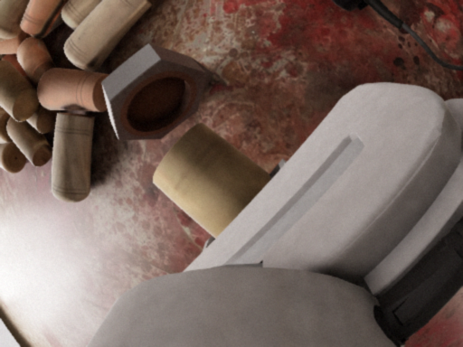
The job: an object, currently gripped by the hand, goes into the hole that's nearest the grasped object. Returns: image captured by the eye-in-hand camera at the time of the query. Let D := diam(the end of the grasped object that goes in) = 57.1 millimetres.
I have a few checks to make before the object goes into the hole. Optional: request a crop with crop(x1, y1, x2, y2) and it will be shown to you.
crop(70, 30, 320, 280)
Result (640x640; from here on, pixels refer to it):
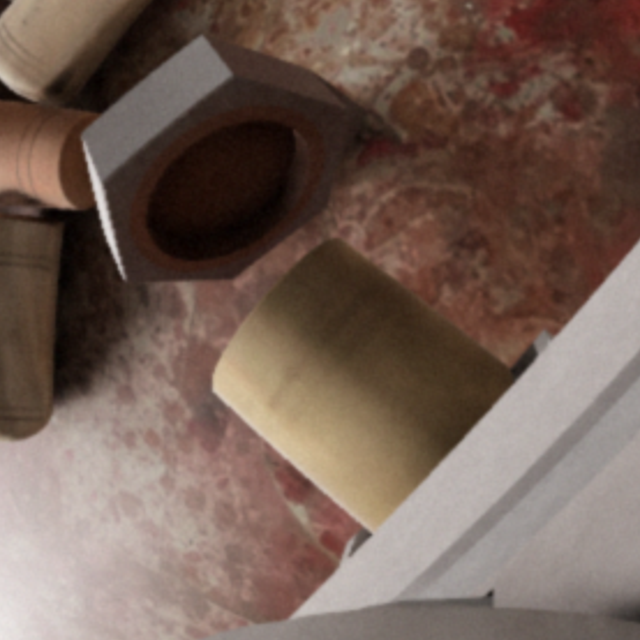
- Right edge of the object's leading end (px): (341, 240)
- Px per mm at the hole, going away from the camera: 2.0
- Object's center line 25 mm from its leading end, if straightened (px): (320, 384)
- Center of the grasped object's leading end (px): (276, 314)
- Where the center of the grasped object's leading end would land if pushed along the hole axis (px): (213, 208)
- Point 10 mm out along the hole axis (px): (244, 216)
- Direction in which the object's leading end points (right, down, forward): [-0.77, -0.64, -0.05]
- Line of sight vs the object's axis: 79 degrees
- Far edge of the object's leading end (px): (281, 332)

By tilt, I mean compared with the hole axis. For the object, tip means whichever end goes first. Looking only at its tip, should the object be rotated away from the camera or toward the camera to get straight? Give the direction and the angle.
Away from the camera, 17°
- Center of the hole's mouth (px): (231, 195)

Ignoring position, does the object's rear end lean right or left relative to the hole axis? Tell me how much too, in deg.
17 degrees right

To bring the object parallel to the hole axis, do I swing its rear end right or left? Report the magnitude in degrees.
17 degrees left
